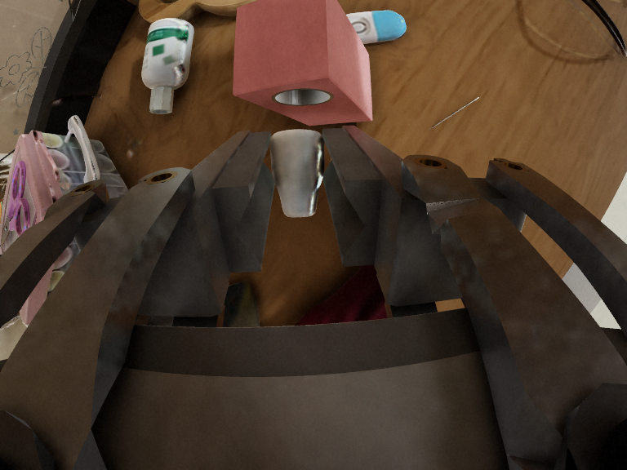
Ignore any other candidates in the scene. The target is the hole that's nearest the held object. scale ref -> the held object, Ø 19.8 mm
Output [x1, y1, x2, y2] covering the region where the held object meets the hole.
[190, 50, 380, 240]
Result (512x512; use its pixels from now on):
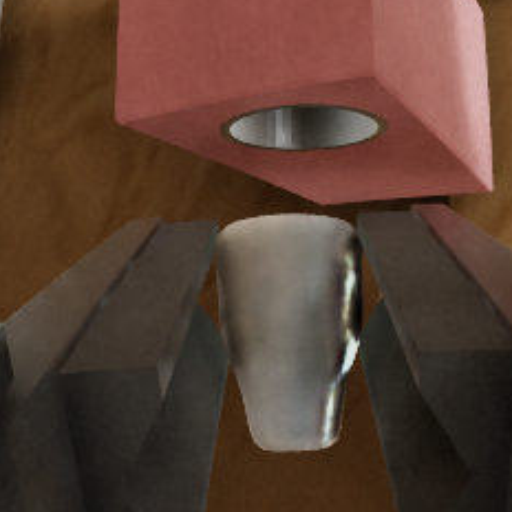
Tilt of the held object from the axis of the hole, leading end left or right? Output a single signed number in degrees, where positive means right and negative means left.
0
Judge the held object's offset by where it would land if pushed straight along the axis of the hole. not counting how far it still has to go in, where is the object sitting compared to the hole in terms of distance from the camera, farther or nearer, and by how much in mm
nearer, 2 mm
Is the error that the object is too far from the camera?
No
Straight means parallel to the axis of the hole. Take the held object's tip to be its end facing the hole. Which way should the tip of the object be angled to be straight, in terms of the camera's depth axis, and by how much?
Toward the camera, 4°
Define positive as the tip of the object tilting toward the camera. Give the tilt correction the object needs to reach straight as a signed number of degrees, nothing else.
4
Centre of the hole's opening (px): (304, 129)
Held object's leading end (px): (287, 228)
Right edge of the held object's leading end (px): (359, 227)
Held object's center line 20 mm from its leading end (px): (290, 373)
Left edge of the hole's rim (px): (230, 131)
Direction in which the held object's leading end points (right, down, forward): [-0.02, -0.99, -0.10]
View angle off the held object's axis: 76°
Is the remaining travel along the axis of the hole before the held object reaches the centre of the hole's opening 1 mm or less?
No
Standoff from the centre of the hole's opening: 1.5 cm
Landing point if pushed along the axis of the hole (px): (286, 125)
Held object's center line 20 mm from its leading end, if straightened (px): (291, 374)
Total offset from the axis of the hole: 0.3 cm
